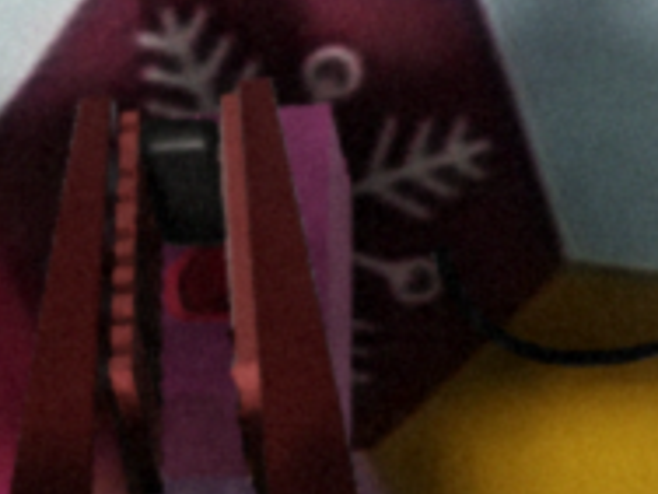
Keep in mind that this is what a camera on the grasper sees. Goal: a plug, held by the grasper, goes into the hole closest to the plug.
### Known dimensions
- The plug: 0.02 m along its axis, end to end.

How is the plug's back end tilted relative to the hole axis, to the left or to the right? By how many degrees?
Right, 7 degrees
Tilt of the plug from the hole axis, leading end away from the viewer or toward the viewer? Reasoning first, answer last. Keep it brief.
If it were straight, the plug would be seen about 38° from end-on
It's seen about 41° from end-on
Its back end leans 41 - 38 = 3° away from the viewer, so its leading end points toward the viewer
=> Toward
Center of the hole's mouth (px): (230, 278)
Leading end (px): (197, 235)
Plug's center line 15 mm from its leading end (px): (182, 152)
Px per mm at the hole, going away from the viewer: 6.1
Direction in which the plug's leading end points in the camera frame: [0.12, 0.63, 0.77]
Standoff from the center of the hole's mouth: 11.1 mm
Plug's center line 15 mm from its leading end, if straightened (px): (169, 162)
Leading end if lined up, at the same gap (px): (212, 231)
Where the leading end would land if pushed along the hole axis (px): (216, 282)
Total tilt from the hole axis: 8 degrees
